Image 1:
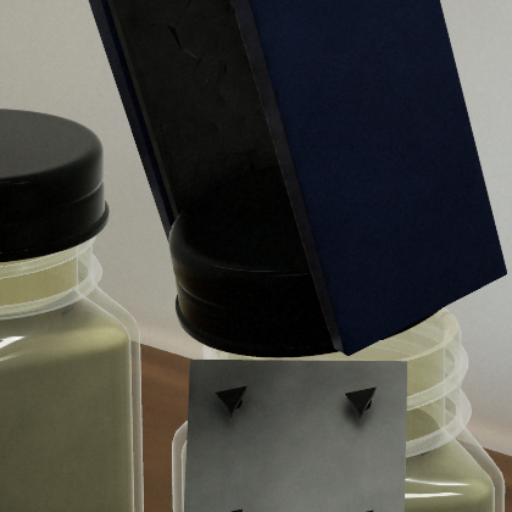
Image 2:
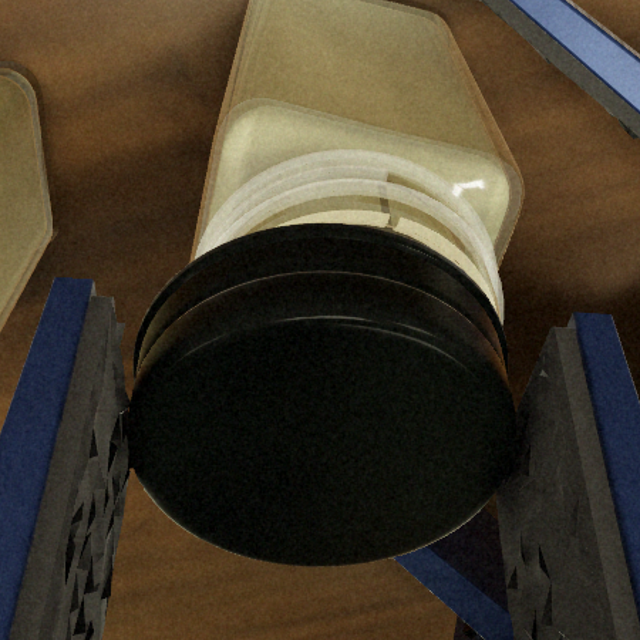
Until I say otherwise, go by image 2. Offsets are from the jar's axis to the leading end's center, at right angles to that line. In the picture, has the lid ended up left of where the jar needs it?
Yes
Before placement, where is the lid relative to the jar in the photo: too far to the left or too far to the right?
It's too far to the left.
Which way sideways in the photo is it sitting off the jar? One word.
left
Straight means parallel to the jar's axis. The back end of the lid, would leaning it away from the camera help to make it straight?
No
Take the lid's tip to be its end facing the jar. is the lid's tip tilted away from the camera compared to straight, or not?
no
